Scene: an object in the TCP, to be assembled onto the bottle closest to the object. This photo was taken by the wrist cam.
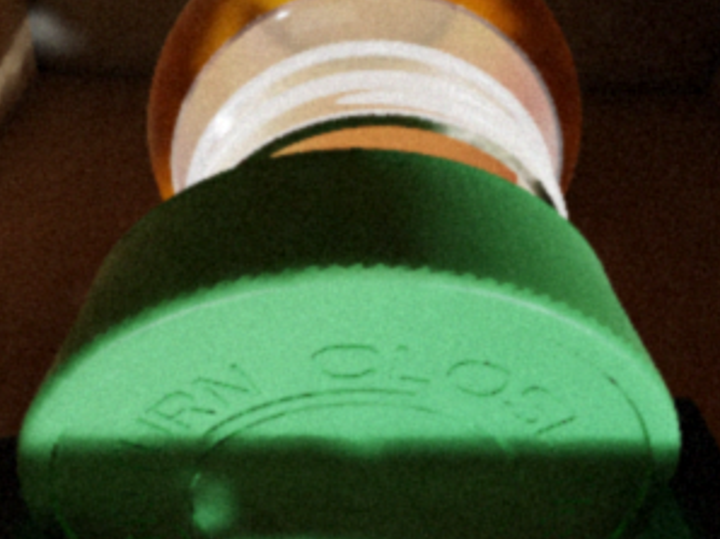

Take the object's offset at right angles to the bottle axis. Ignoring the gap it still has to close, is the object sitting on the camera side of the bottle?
Yes
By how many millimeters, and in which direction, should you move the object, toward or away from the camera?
2.9 mm away from the camera
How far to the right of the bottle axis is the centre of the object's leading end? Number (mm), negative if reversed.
-4.2
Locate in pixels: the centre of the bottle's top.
(379, 285)
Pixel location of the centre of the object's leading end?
(353, 365)
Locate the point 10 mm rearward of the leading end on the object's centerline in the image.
(354, 433)
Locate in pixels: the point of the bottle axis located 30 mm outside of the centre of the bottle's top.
(392, 463)
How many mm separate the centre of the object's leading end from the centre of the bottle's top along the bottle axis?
17.6 mm
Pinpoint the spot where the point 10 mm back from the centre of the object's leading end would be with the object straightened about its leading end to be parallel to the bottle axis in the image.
(355, 433)
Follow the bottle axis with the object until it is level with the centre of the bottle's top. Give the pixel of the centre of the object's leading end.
(351, 273)
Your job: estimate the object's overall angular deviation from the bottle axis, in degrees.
1
